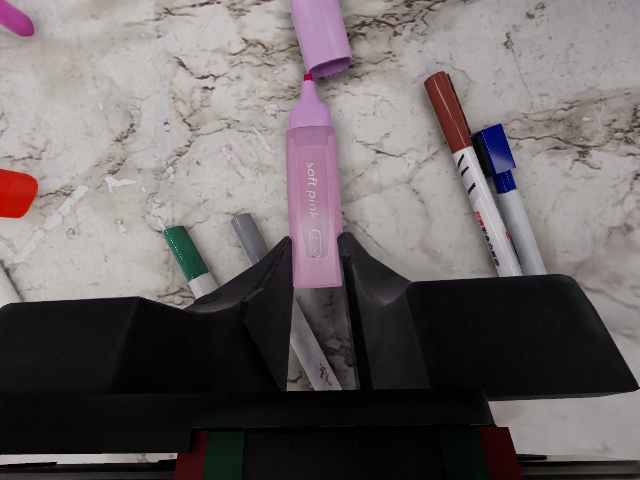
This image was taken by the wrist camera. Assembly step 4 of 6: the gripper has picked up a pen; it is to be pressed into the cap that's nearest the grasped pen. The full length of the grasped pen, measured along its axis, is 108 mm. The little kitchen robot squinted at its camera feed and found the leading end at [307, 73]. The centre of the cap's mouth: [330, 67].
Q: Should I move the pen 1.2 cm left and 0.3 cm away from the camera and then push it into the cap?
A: No. That move goes the wrong way. Tilt the pen's tail end 11 deg right and 9 deg away from the camera, pivoting on its leading end. Move the pen 1.2 cm right and 0.3 cm away from the camera. Then slide it straight in.
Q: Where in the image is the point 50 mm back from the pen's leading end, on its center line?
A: [312, 169]
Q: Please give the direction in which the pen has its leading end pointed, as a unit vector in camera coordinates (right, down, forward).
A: [-0.05, -1.00, 0.08]
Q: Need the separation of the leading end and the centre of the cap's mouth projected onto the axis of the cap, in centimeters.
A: 0.0 cm
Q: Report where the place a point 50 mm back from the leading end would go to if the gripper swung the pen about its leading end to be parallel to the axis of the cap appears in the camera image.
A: [333, 168]
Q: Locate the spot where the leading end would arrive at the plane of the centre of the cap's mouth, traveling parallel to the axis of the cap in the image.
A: [307, 72]
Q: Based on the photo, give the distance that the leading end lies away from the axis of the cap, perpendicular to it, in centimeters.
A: 1.2 cm
